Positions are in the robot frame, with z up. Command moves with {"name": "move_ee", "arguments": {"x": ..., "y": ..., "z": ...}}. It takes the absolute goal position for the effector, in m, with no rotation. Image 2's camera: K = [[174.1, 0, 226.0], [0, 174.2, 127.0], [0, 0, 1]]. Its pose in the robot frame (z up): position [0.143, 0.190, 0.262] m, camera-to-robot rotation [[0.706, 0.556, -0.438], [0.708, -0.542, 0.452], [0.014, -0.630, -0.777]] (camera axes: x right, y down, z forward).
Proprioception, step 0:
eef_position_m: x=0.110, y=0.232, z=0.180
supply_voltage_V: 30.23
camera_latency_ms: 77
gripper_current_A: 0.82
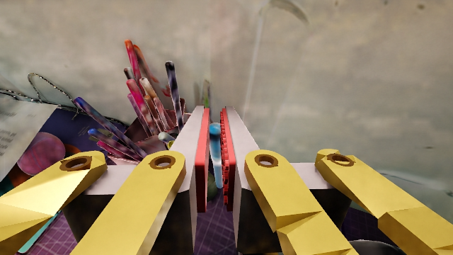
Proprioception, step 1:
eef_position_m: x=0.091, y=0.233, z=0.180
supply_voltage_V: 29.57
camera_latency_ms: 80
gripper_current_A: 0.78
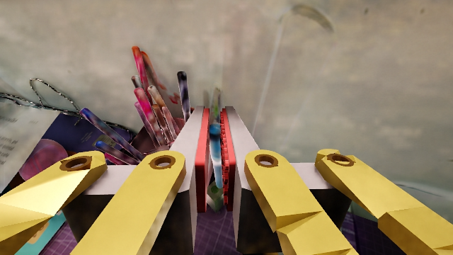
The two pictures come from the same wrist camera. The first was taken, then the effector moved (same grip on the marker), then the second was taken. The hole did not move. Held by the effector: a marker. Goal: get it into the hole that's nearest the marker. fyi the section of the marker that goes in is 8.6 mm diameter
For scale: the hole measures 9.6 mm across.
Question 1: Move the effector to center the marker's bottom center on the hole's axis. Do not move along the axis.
{"name": "move_ee", "arguments": {"x": 0.087, "y": 0.228, "z": 0.180}}
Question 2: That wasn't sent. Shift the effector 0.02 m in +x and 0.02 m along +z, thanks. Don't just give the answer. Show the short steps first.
Now at x=0.091, y=0.233, z=0.180
Move by x=0.020, y=0.000, z=0.020
x: 0.091 + 0.020 = 0.111
y: 0.233 + 0.000 = 0.233
z: 0.180 + 0.020 = 0.200
So: {"name": "move_ee", "arguments": {"x": 0.111, "y": 0.233, "z": 0.200}}
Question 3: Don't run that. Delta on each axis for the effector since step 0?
x=-0.019, y=0.001, z=0.000
